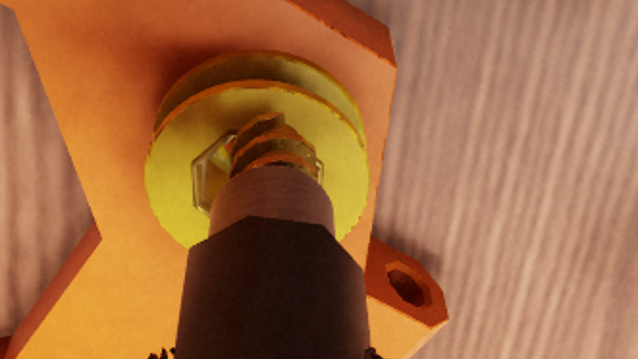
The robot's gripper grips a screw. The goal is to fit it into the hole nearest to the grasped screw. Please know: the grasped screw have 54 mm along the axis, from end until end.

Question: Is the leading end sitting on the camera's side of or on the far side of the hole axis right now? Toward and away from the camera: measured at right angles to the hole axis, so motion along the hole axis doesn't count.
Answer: Camera's side
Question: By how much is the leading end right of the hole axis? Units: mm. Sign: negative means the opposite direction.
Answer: 2.2
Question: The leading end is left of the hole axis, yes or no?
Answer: No
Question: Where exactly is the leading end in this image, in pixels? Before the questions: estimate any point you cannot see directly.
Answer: (273, 142)
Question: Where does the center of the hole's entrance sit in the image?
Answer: (257, 186)
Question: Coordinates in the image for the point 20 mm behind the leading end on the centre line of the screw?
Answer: (272, 238)
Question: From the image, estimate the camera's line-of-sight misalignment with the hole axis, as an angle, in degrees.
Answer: 37 degrees
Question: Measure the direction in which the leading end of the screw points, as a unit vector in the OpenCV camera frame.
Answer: [-0.01, -0.52, 0.85]
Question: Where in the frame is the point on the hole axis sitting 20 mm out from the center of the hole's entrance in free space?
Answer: (252, 279)
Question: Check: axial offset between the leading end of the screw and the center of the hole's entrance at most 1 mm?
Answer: Yes
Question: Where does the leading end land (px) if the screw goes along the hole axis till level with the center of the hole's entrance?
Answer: (273, 139)
